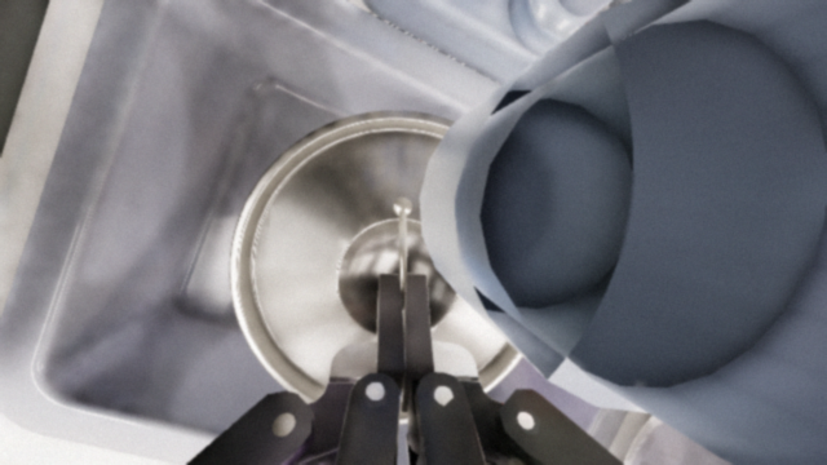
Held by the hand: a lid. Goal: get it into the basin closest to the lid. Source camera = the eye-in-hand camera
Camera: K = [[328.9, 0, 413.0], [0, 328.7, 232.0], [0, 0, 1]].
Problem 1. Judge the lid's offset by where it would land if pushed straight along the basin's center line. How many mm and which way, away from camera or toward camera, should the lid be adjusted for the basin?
11.8 mm away from the camera.
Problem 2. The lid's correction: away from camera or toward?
Away from the camera.
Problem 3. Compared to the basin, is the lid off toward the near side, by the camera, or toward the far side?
Toward the near side, 11.8 mm.
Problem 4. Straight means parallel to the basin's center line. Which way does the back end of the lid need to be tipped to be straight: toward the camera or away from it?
The back end needs to be tipped away from the camera.
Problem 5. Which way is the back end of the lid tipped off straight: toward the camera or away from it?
The back end is tipped toward the camera.
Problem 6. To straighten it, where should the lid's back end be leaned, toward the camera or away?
It should be leaned away from the camera.
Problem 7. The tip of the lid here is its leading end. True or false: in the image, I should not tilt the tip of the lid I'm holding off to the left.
False
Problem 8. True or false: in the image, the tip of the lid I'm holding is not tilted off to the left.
True
